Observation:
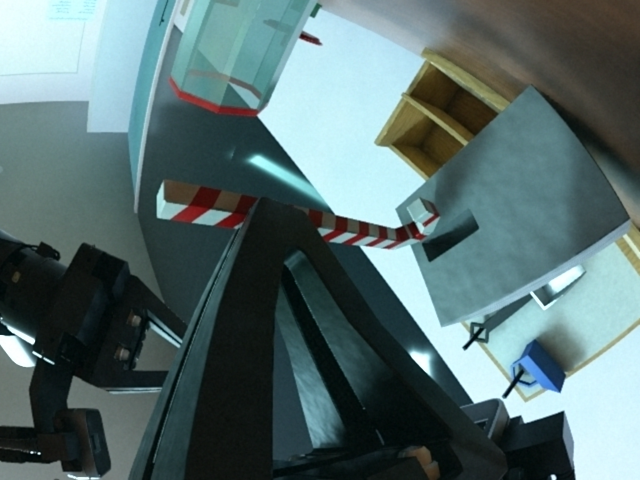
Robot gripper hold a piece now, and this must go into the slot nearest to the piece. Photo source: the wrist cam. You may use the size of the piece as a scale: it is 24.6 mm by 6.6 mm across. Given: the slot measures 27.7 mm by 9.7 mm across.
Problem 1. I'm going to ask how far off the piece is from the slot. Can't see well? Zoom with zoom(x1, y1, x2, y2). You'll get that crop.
zoom(160, 60, 490, 390)
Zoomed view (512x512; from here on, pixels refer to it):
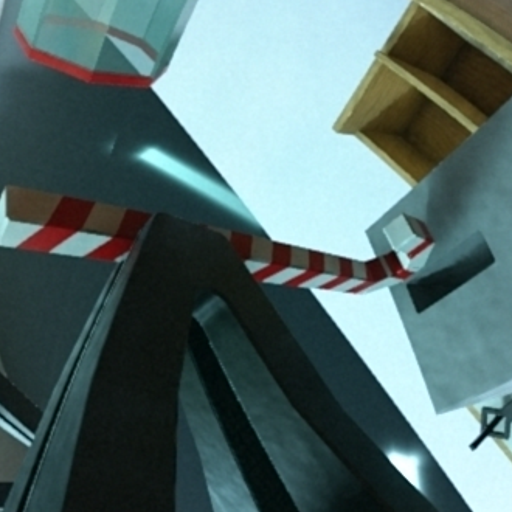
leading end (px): (408, 263)
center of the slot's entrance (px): (448, 273)
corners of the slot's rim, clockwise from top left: (405, 284), (479, 228), (496, 261), (417, 315)
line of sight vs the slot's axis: 33°
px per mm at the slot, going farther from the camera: 3.1
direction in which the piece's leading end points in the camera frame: [0.73, 0.10, 0.67]
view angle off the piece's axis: 29°
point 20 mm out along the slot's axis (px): (401, 268)
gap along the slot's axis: 5.7 mm
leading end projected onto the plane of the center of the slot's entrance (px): (420, 265)
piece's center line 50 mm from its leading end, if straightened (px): (250, 245)

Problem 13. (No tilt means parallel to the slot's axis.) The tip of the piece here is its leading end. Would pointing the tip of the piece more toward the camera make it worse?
No

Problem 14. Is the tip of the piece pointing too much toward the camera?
No

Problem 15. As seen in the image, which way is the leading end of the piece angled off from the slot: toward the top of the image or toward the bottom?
bottom

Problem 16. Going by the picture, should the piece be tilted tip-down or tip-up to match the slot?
tip-up

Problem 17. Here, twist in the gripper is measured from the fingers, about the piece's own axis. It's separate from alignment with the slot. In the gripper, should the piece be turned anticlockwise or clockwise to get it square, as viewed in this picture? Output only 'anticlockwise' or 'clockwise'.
clockwise

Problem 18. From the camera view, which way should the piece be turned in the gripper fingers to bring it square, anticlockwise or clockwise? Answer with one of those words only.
clockwise

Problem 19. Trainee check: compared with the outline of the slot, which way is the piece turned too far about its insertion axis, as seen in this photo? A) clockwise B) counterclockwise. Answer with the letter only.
B

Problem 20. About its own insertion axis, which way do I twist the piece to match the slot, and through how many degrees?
Clockwise, through 3 degrees.

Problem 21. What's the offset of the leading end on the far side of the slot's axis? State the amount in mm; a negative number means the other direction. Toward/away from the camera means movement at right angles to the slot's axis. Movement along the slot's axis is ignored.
9.3

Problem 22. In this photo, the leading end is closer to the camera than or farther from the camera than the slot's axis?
farther
